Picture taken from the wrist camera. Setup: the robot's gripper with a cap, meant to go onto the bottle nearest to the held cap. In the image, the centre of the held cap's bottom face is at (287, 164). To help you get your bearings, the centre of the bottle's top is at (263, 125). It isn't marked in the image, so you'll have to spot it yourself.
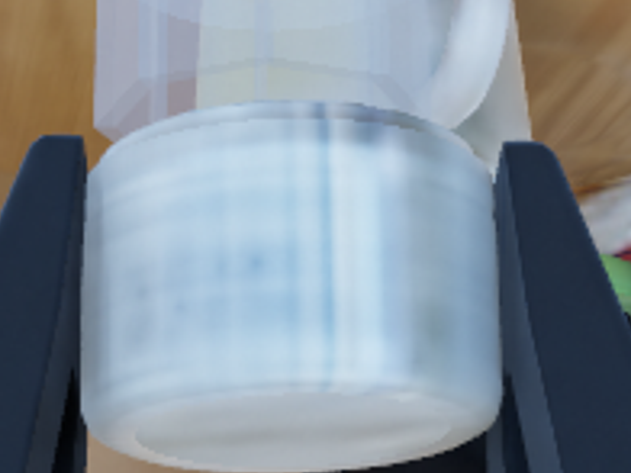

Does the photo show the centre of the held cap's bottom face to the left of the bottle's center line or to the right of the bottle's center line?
right

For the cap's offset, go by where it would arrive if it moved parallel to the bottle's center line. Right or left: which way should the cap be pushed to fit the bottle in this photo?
It should be pushed to the left.

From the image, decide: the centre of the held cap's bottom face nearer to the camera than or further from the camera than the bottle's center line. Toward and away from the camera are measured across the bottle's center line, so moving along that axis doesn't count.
further

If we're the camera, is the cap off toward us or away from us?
away from us
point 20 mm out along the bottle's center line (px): (267, 401)
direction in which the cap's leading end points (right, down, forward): [-0.03, -0.90, 0.44]
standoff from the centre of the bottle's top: 2.4 mm
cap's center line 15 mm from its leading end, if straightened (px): (291, 369)
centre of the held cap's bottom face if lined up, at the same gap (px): (264, 156)
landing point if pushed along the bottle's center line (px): (286, 133)
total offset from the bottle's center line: 2.4 mm
